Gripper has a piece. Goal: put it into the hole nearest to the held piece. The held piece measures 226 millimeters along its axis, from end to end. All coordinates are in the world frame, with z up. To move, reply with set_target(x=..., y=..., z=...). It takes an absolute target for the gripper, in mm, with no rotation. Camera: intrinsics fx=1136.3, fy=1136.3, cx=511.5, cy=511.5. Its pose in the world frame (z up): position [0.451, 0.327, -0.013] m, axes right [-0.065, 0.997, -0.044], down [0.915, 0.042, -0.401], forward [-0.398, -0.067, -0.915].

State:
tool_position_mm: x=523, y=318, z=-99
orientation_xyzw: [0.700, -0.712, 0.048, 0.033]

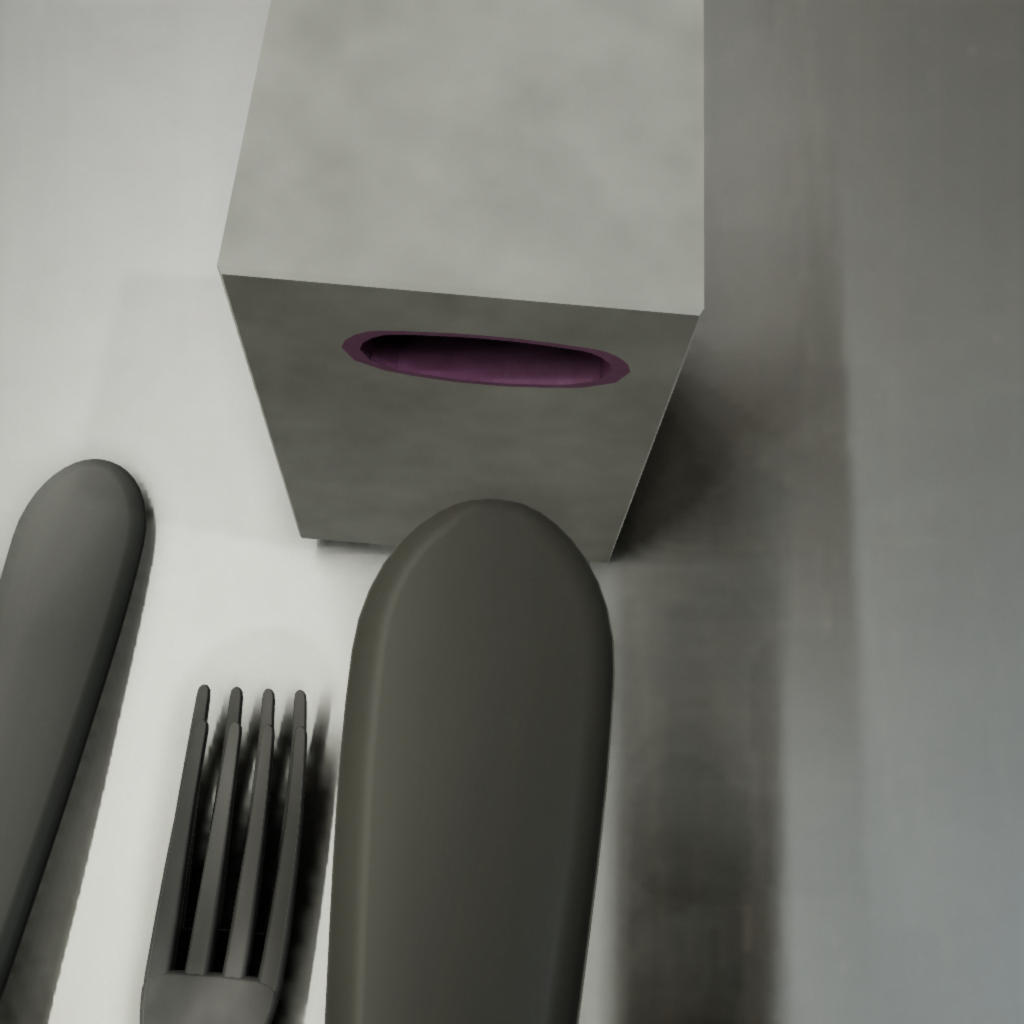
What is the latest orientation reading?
[0.700, -0.712, 0.048, 0.033]
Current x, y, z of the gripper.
x=523, y=318, z=-99
